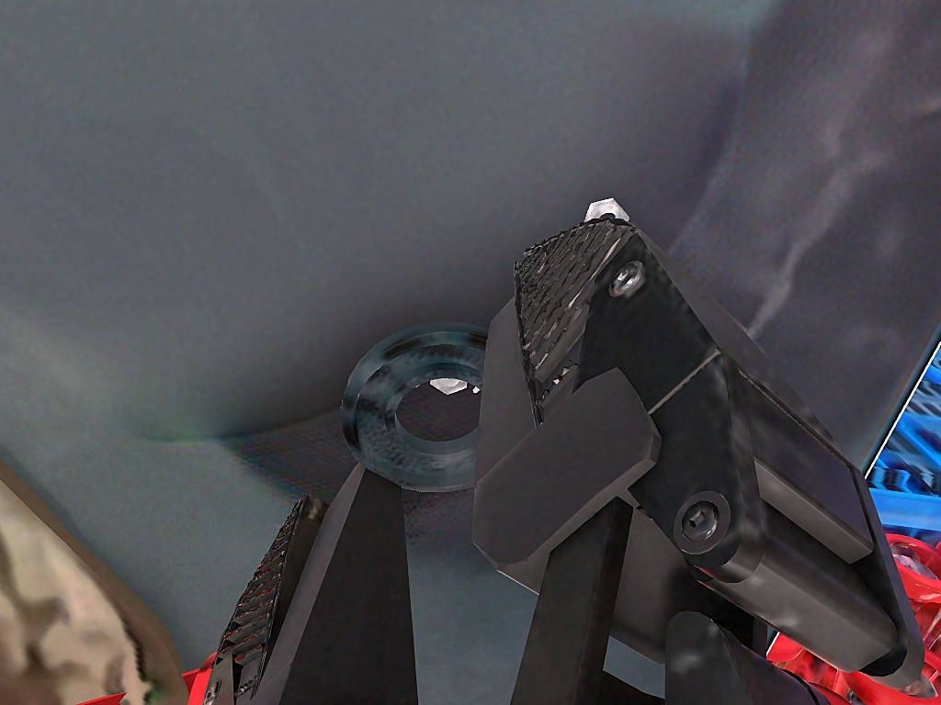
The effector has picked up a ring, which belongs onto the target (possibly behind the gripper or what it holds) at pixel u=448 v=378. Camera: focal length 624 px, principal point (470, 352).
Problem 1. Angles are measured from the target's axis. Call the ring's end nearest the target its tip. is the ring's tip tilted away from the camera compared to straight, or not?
no
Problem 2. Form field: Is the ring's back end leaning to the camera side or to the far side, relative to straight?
The back end leans 6° to the far side.
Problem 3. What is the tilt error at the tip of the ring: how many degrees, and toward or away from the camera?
6° toward the camera
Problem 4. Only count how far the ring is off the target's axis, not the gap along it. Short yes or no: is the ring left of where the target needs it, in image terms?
Yes
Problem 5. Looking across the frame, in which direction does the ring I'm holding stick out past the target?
To the left.
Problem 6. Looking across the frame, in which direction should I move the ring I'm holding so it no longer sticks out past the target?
To the right.
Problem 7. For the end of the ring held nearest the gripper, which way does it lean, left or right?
right
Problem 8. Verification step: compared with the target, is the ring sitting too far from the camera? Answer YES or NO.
YES
